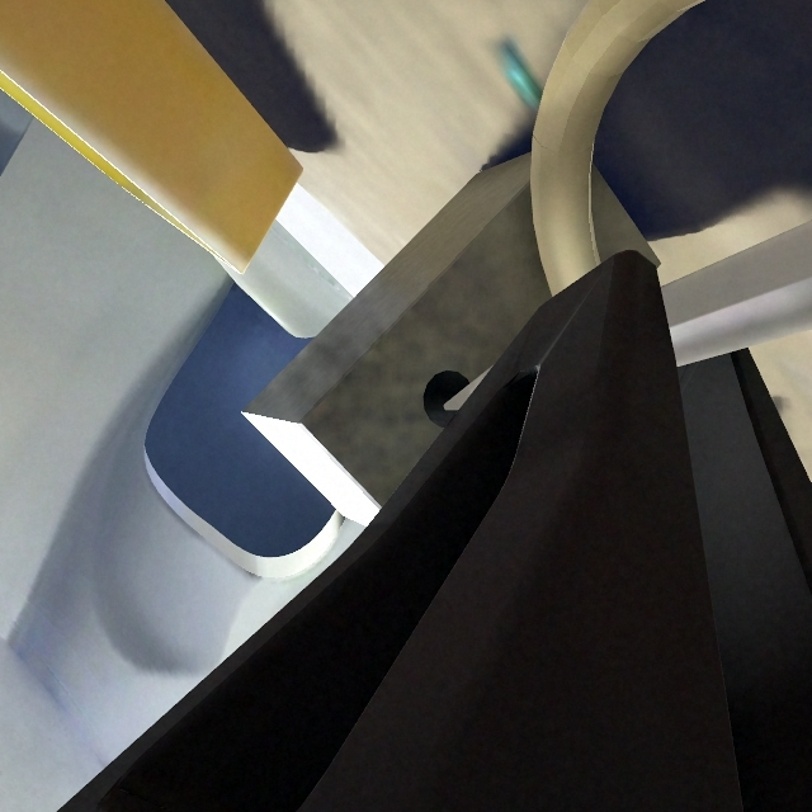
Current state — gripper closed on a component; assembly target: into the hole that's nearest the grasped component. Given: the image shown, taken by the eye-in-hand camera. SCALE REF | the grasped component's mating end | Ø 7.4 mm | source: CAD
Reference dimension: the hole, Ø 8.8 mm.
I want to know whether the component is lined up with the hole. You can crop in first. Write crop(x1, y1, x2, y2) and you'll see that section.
crop(370, 320, 520, 470)
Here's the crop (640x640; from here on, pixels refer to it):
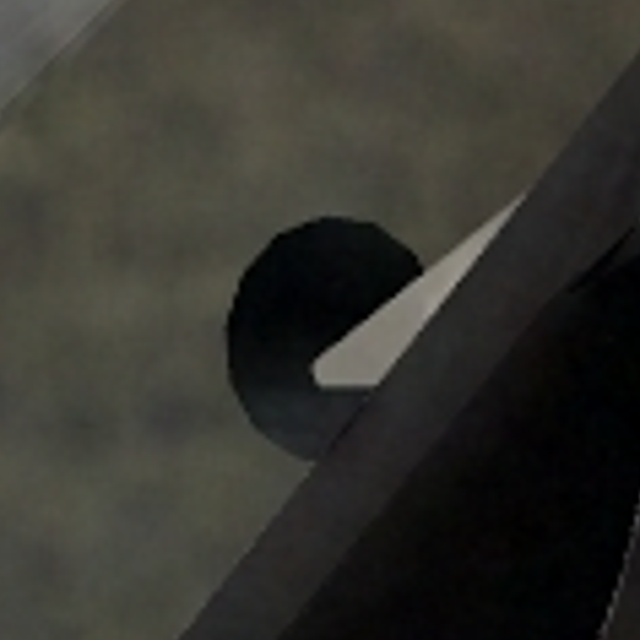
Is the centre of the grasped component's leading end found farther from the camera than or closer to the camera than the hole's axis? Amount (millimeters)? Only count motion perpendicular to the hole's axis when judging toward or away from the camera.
closer, 1.9 mm
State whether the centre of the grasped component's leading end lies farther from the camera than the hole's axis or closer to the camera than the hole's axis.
closer
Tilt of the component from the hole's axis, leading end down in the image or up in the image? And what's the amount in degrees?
down, 12 degrees
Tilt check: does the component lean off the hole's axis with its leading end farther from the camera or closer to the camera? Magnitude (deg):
farther, 2 degrees
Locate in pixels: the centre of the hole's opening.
x=335, y=340
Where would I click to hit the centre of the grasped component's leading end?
x=326, y=371
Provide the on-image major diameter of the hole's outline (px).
247 px
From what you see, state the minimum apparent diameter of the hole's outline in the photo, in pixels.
214 px
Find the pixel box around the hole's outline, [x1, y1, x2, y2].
[225, 217, 442, 463]
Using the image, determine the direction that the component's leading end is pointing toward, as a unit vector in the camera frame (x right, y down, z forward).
[-0.42, 0.17, 0.89]
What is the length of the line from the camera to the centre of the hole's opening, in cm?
12.3 cm
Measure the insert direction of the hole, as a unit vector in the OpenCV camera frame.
[-0.44, -0.05, 0.90]
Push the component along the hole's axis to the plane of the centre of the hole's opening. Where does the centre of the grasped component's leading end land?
x=285, y=367
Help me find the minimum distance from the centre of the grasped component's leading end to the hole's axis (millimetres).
2.2 mm
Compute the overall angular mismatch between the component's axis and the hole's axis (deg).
12 degrees
